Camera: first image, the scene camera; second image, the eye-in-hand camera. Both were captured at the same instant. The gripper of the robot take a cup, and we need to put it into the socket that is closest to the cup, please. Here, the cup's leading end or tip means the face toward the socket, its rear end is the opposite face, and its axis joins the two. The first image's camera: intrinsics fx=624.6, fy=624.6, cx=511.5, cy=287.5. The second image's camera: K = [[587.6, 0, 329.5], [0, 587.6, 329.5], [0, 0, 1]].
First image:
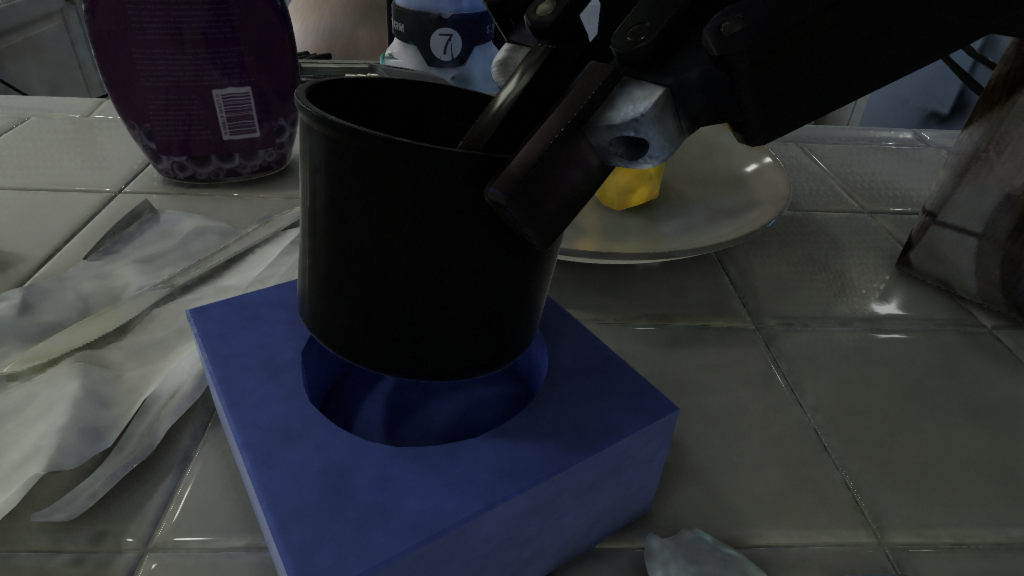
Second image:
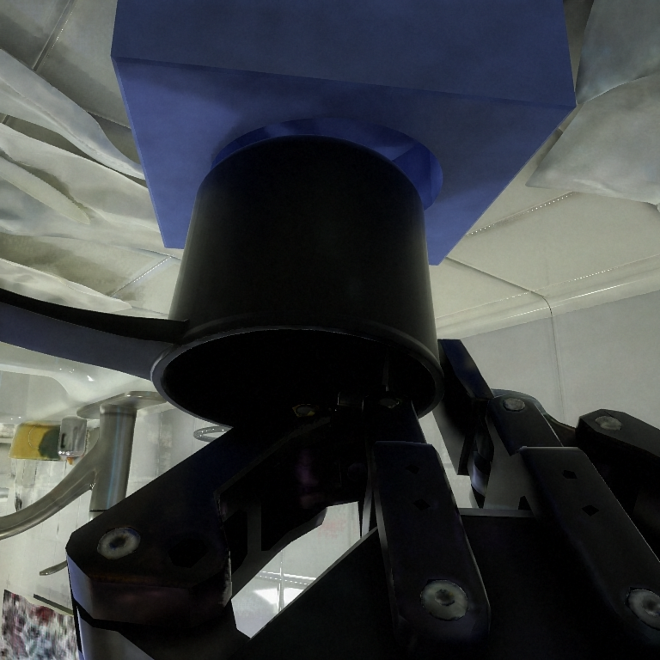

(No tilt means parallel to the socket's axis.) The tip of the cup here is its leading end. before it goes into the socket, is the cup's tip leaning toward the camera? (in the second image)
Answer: no
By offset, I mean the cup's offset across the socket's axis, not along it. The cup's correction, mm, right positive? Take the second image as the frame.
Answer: 5 mm
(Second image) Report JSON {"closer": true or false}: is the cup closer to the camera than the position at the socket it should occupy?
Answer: {"closer": true}
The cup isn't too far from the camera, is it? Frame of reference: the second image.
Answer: No, it isn't.
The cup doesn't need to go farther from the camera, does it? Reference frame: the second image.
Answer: Yes, it does.
